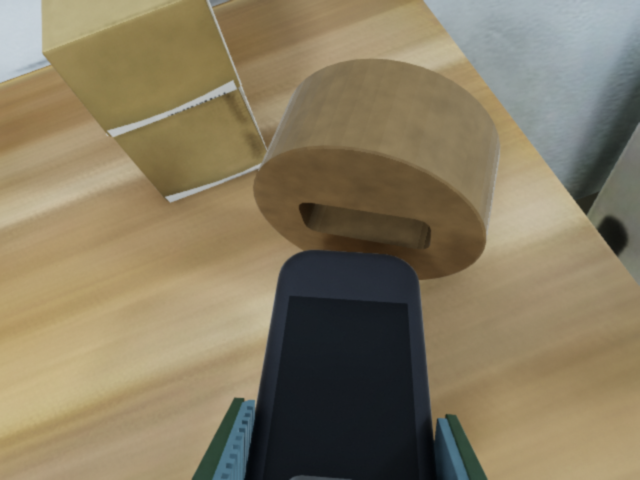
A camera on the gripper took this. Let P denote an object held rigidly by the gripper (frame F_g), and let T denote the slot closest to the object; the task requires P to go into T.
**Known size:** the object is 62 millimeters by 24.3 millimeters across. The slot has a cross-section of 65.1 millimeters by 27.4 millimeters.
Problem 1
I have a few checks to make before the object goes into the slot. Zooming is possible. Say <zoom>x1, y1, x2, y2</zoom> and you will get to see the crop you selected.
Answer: <zoom>60, 80, 450, 470</zoom>
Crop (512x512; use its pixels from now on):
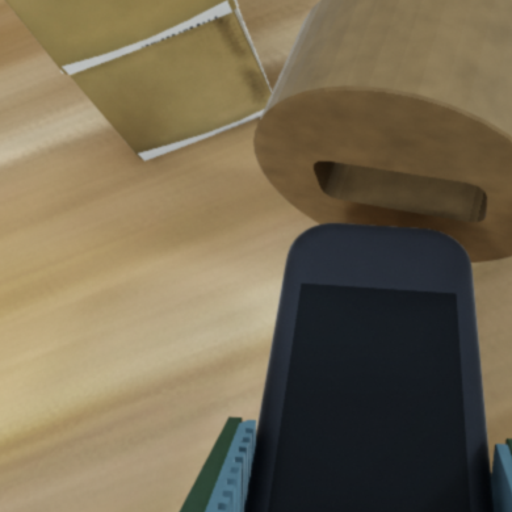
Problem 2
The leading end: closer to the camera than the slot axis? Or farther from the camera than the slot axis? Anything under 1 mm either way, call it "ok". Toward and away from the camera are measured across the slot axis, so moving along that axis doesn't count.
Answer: ok
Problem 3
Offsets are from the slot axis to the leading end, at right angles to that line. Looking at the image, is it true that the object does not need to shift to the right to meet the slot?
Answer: No
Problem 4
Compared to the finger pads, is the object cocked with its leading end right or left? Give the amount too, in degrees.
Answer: 0°
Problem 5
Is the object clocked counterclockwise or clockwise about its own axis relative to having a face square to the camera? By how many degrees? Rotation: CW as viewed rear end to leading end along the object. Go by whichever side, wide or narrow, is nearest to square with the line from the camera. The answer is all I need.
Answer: clockwise, 2°
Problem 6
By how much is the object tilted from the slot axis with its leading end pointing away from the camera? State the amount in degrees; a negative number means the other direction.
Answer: 17
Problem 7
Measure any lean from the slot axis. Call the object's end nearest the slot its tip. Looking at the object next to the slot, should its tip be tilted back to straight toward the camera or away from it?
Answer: Its tip should be tilted back toward the camera.
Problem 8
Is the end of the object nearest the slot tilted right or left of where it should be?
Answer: left
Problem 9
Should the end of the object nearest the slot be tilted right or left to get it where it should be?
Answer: right
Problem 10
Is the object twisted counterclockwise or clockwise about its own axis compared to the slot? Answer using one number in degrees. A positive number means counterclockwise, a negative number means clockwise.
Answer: -8
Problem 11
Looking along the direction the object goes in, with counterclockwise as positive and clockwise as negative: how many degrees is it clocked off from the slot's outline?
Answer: -8°
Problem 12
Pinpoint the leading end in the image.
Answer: [379, 240]
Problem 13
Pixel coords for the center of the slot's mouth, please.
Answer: [398, 191]
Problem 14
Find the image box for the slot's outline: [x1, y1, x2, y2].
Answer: [309, 158, 487, 225]
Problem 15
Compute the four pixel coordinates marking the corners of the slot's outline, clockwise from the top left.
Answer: [309, 158], [487, 185], [485, 225], [323, 196]
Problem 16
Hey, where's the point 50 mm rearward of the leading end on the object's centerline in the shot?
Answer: [374, 366]
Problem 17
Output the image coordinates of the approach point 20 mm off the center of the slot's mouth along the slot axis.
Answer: [384, 238]
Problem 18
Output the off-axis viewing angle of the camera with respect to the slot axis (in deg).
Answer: 60°
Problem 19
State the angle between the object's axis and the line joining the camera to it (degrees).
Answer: 49°
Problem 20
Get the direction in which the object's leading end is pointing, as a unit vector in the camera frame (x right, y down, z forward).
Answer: [0.07, -0.72, 0.69]
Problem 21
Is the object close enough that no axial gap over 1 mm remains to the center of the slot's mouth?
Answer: no
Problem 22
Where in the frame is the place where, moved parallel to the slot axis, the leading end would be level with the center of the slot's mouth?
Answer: [394, 190]
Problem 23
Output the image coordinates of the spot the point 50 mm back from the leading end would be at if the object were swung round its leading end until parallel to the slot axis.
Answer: [338, 375]
